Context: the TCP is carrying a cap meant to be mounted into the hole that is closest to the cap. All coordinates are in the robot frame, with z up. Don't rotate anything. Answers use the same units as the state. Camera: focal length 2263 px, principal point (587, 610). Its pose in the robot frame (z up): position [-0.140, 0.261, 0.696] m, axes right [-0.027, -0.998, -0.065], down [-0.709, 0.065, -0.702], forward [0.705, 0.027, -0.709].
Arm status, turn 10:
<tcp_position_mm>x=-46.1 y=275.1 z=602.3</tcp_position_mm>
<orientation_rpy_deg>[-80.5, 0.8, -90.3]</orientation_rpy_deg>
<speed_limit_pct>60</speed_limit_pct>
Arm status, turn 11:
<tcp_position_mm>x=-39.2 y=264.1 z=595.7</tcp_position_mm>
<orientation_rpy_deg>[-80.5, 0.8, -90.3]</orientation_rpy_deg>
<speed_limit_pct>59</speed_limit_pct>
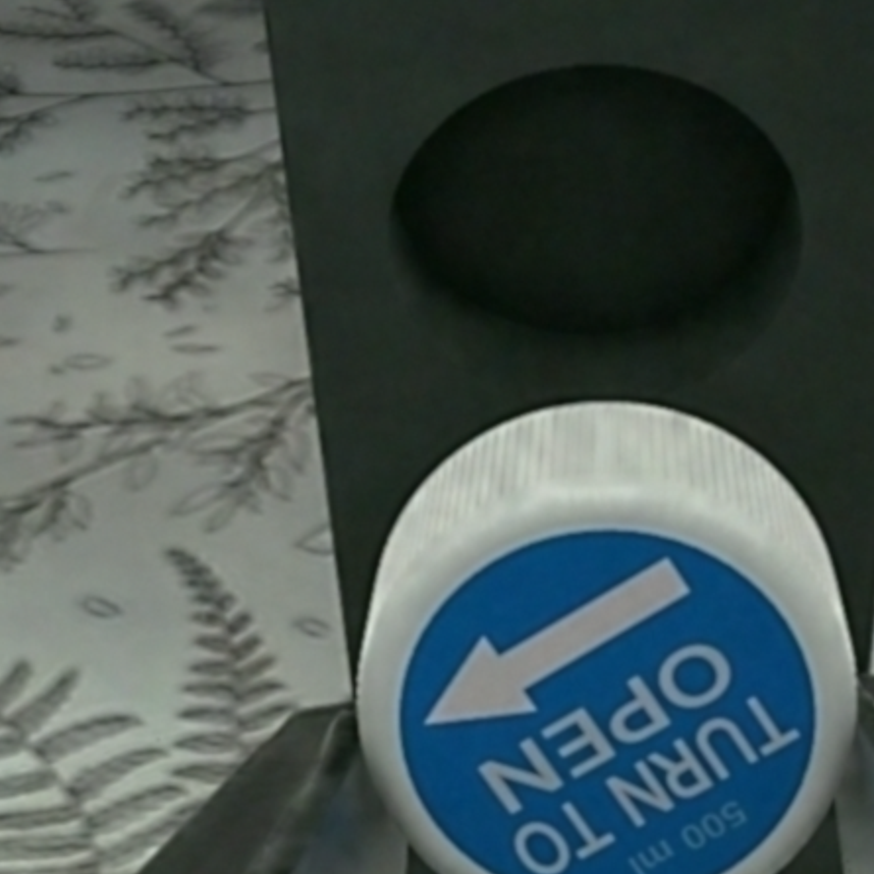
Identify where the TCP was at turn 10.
x=-46.1 y=275.1 z=602.3
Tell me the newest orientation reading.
[-80.5, 0.8, -90.3]
